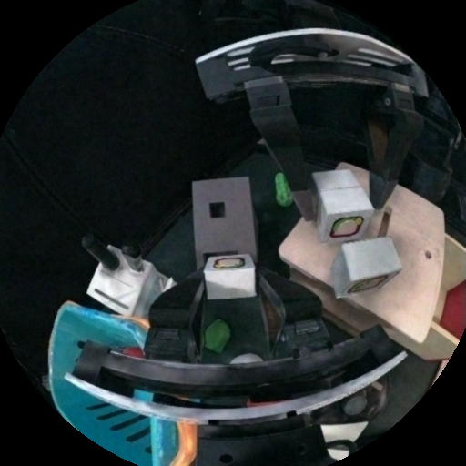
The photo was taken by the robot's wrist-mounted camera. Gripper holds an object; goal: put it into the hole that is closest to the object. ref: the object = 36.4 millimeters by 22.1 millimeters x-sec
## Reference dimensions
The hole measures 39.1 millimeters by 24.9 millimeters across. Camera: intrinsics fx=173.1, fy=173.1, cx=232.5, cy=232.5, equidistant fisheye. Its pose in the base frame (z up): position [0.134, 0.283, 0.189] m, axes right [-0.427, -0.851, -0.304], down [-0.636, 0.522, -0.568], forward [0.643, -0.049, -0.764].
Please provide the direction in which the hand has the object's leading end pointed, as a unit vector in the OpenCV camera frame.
[-0.03, -0.15, 0.99]
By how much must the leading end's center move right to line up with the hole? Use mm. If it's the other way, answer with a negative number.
-10.1
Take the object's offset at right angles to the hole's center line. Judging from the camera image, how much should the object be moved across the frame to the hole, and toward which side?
10.1 mm toward the left
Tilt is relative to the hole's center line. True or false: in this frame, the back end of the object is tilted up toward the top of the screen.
False
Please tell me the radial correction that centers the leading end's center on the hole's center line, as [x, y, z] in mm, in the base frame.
[4.5, 8.4, 3.3]
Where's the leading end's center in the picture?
[229, 267]
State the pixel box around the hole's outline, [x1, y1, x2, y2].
[203, 250, 239, 275]
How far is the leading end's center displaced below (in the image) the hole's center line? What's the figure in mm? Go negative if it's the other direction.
0.4
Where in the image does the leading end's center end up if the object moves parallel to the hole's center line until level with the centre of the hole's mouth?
[230, 263]
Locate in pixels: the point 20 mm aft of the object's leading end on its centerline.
[230, 275]
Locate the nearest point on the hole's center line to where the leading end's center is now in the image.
[218, 266]
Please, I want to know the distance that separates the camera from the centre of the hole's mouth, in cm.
19.4 cm
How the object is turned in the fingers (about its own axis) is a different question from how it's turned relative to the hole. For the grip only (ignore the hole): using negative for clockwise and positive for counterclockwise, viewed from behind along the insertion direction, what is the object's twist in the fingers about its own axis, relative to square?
3°
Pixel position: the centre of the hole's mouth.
[221, 263]
